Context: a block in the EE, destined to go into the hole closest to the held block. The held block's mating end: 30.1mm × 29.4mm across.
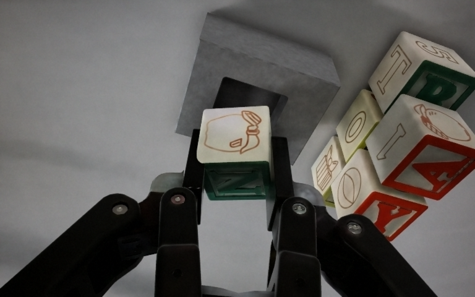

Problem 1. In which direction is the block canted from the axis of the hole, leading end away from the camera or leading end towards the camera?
Towards
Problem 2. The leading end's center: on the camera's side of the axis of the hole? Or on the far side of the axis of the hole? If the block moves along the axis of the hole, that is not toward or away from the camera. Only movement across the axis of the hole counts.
Far side
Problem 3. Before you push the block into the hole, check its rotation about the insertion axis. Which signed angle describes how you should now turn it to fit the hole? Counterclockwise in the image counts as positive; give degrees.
-25.6°
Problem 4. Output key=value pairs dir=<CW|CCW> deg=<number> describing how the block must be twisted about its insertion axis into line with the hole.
dir=CW deg=25.6
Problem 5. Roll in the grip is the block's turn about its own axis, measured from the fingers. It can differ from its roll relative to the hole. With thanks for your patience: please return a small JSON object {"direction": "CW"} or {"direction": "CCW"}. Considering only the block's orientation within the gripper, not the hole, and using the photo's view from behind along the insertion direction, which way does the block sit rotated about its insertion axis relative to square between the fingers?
{"direction": "CCW"}
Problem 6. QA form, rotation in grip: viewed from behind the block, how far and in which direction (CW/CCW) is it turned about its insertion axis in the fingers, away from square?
13.4° CCW
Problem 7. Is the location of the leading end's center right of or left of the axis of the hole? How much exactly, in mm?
Left, 2 mm
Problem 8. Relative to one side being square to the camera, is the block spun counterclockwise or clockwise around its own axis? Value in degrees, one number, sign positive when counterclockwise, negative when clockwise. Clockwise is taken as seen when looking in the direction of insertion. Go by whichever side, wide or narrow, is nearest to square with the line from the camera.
9.8
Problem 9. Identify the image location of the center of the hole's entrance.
[245, 114]
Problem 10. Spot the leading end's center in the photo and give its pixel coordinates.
[239, 128]
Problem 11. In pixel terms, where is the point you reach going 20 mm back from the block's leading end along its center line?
[237, 163]
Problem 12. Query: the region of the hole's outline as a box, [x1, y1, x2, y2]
[204, 75, 289, 147]
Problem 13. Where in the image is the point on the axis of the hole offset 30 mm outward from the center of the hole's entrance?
[243, 156]
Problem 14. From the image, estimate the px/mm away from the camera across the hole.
1.7
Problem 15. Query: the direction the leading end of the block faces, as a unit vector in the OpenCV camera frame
[0.05, -0.80, 0.60]
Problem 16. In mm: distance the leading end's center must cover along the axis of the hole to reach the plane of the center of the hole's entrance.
5 mm
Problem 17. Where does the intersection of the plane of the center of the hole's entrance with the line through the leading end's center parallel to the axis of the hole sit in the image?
[240, 121]
